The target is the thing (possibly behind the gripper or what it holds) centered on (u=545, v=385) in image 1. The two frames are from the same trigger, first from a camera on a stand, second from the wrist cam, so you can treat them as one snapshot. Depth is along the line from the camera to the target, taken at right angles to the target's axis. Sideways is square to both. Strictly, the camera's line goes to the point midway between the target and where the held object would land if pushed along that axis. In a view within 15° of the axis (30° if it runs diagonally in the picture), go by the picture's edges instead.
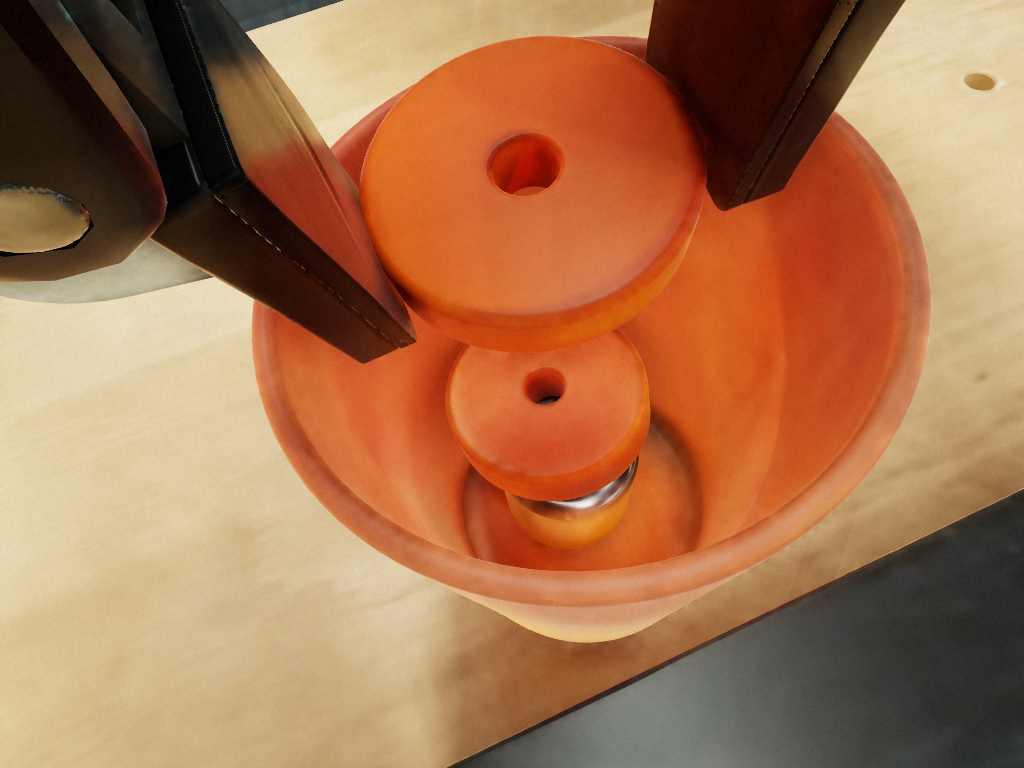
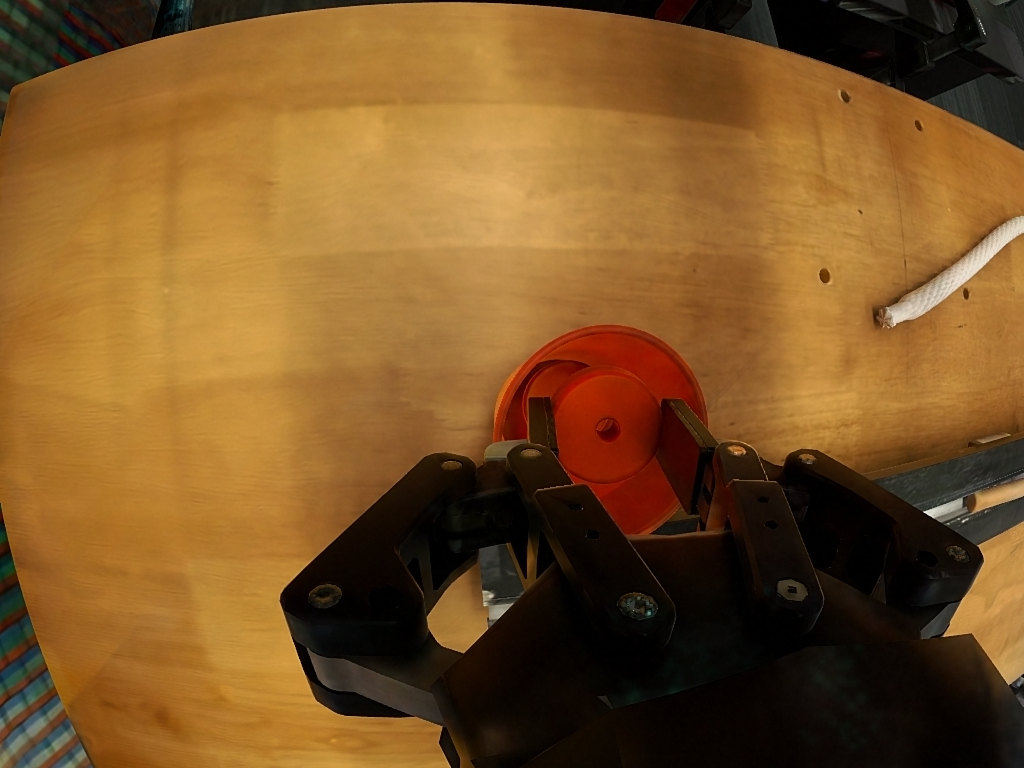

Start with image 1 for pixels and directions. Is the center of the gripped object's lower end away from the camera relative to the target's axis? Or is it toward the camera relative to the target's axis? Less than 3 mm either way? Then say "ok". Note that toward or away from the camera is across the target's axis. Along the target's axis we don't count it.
ok
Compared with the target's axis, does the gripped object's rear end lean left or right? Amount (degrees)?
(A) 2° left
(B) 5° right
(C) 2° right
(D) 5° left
D
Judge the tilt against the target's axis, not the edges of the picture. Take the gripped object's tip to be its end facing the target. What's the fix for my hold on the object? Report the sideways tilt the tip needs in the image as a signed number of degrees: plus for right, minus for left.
-5°
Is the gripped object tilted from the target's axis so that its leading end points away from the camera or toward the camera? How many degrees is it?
Away, 8°
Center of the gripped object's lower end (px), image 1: (532, 214)
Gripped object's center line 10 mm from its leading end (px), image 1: (519, 158)
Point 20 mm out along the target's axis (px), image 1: (538, 324)
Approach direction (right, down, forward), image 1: [0.10, 0.47, 0.88]
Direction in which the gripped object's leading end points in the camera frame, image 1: [0.17, 0.34, 0.92]
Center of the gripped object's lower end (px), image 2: (601, 420)
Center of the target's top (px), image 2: (569, 404)
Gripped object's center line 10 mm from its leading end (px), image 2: (607, 428)
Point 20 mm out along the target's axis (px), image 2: (581, 410)
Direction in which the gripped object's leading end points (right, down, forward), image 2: [-0.01, -0.18, 0.98]
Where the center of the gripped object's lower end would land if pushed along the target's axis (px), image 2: (570, 405)
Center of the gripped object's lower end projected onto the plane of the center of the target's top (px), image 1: (549, 386)
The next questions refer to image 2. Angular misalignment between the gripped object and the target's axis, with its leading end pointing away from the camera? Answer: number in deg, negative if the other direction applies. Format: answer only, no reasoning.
+3
